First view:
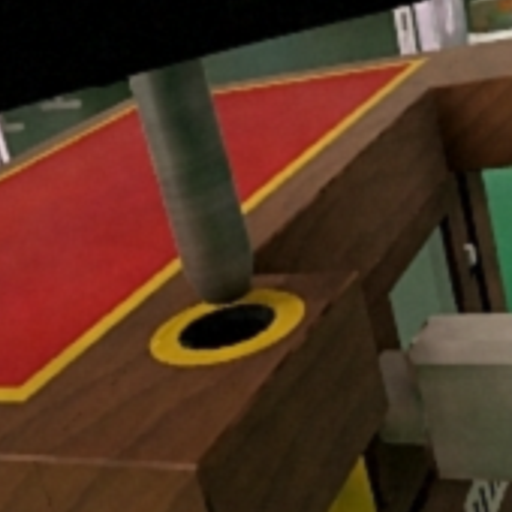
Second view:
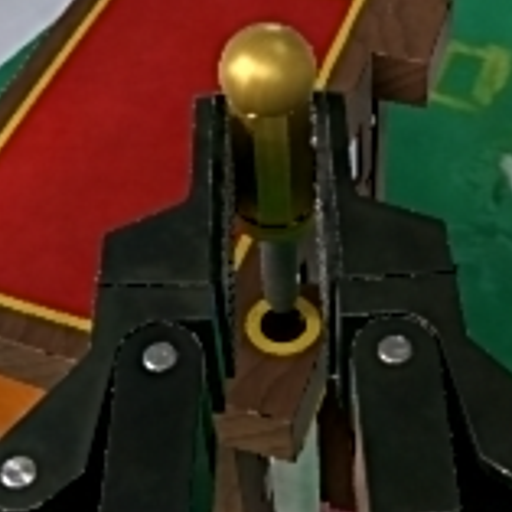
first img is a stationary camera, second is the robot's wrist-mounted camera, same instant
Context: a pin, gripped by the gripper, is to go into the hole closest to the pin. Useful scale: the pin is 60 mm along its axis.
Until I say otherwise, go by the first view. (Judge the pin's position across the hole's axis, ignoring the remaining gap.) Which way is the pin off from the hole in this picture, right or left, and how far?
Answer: Right, 0.7 mm
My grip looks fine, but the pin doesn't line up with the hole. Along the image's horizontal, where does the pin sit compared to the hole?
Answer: To the right of it.
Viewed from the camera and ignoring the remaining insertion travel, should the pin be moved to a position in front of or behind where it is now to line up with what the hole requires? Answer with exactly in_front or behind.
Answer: in_front
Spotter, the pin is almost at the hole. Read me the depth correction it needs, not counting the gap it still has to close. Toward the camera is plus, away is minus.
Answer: +3.1 mm
